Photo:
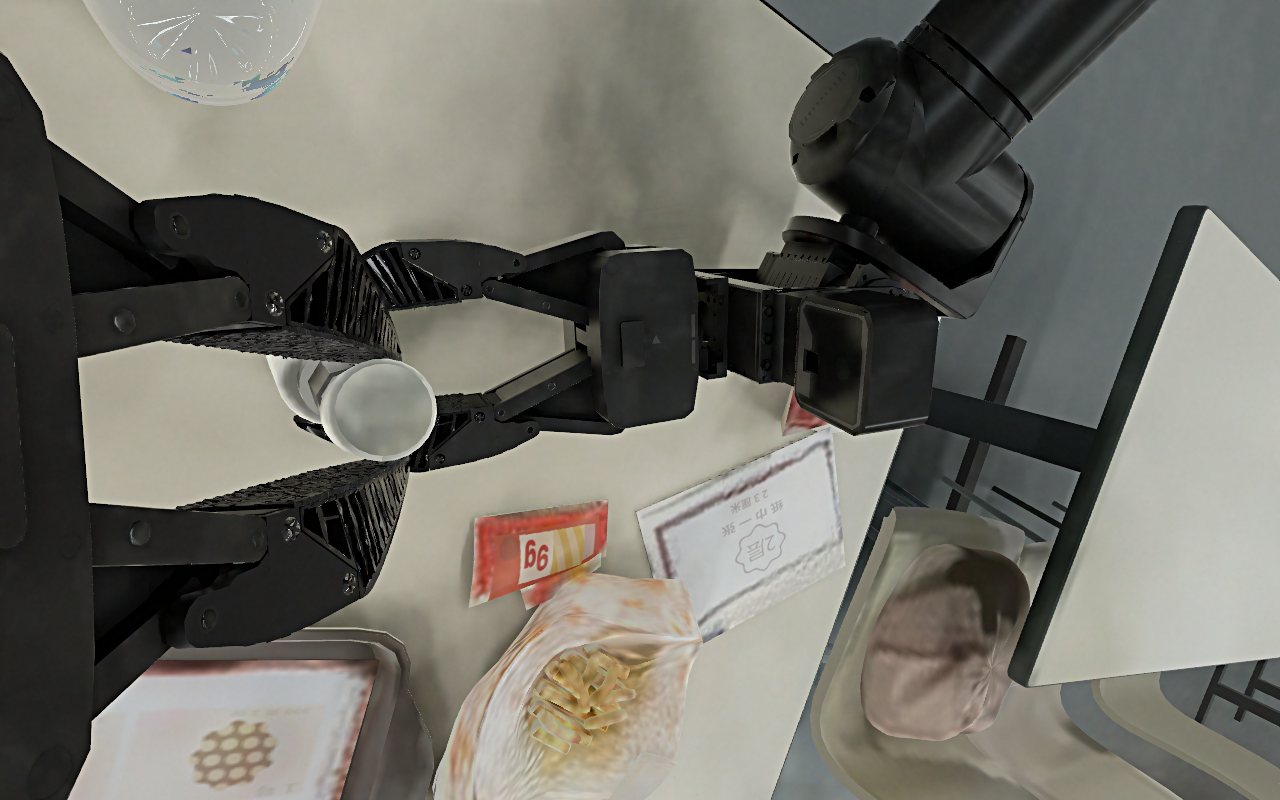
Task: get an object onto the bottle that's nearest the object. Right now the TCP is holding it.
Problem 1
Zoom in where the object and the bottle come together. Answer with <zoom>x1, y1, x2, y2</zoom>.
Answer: <zoom>300, 330, 480, 510</zoom>
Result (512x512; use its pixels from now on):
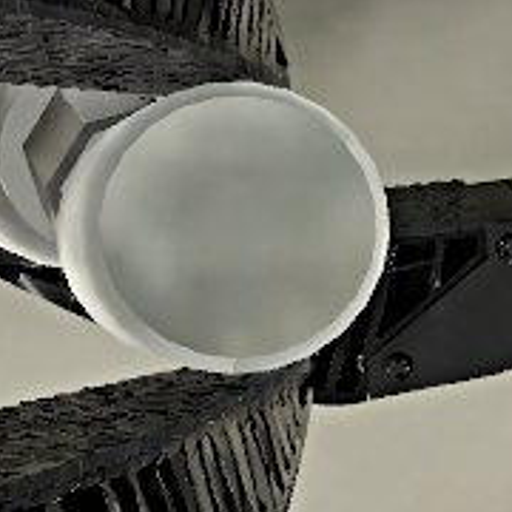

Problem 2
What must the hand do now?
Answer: Swing the object's back end 14° down in the image, pivoting on its leading end. Move the object 2.9 mm down in the image. Then push it straight on.
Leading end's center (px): (200,229)
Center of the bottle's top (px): (149,194)
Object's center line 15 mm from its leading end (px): (223,228)
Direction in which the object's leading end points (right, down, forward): [-0.50, 0.02, 0.87]
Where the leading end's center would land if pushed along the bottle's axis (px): (150,170)
